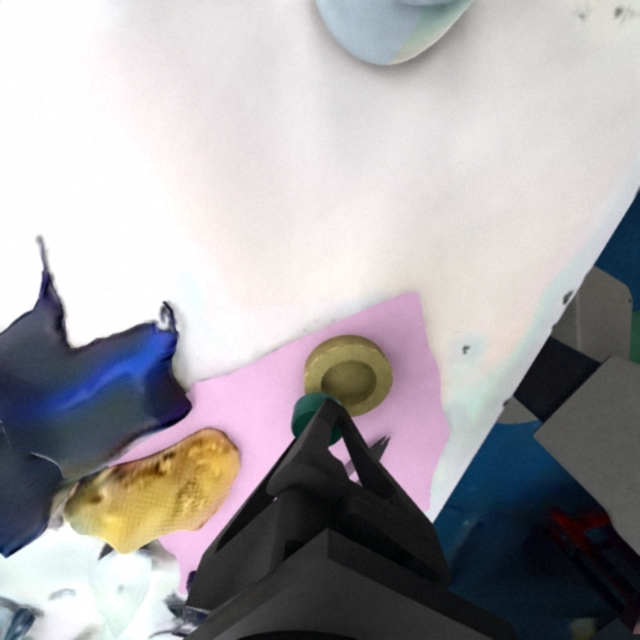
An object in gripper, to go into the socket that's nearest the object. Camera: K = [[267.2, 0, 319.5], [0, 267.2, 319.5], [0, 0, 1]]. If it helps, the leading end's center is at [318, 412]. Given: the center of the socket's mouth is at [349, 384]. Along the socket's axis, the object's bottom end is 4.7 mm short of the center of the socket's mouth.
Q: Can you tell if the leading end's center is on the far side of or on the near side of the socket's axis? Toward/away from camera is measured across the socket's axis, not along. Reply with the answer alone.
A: Far side
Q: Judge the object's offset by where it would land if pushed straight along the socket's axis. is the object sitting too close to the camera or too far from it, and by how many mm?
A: too far from the camera, 15 mm
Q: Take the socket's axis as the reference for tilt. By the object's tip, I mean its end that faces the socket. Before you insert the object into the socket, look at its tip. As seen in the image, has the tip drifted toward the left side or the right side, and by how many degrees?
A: The right side, 6 degrees
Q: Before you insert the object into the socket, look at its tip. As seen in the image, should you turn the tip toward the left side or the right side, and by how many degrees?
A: The left side, 6 degrees
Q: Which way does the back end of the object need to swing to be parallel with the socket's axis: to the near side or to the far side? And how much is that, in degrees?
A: Far side, 1 degree
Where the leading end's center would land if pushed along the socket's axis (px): [317, 407]
